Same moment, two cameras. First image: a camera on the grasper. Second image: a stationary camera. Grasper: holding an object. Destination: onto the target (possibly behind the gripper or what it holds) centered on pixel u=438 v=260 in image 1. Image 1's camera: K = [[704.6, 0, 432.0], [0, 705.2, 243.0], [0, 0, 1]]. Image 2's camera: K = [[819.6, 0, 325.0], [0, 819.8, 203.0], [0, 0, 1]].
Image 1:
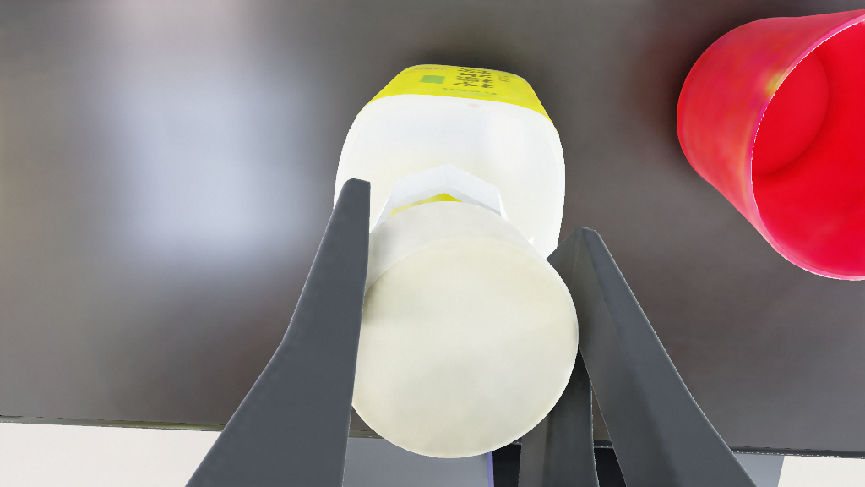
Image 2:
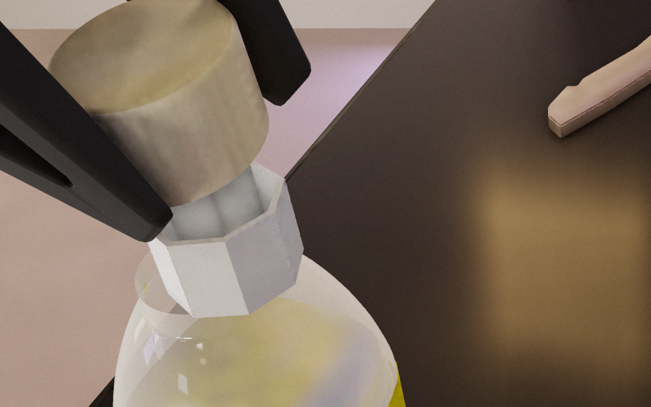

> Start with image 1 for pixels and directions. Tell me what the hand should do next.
Tilt the object's rear end 10° to the left and 5° away from the viewer, pivoting on its leading end. Then guide it straight on.
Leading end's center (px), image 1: (442,301)
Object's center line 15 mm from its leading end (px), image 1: (457,337)
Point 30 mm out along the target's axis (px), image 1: (429,334)
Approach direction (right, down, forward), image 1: [0.05, -0.33, 0.94]
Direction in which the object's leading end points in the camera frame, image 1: [-0.13, -0.27, 0.95]
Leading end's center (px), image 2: (179,140)
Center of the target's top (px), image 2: (213,200)
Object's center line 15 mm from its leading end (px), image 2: (148,75)
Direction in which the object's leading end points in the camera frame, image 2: [0.22, 0.68, 0.70]
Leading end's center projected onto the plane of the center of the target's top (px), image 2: (201,203)
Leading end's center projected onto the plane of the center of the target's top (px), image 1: (445,270)
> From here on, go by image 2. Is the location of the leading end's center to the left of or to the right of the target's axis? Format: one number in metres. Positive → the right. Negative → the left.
-0.0023
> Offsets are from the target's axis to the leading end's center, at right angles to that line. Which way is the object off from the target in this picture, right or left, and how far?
Left, 2.3 mm
